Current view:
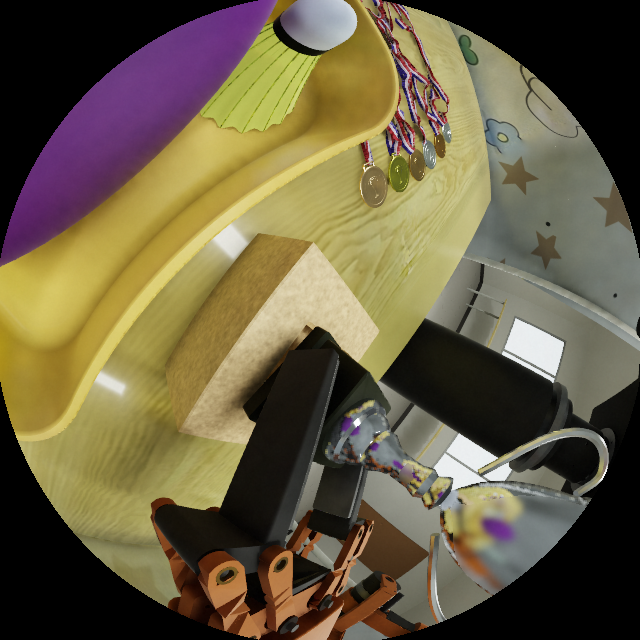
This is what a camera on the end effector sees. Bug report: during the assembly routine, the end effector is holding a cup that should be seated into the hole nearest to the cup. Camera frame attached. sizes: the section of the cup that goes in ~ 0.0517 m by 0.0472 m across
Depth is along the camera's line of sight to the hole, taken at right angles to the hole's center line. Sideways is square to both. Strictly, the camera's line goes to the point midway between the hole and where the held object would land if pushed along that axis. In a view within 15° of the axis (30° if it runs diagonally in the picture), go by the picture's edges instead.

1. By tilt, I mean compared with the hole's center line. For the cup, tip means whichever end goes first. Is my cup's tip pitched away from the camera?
Yes.

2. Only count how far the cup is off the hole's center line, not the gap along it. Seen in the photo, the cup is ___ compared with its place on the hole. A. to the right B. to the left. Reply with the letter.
B

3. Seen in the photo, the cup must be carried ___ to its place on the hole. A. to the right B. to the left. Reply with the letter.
A

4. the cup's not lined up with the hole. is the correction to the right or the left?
to the right

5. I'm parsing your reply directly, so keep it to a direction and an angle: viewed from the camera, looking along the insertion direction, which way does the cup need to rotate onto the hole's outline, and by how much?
counterclockwise 10.2°
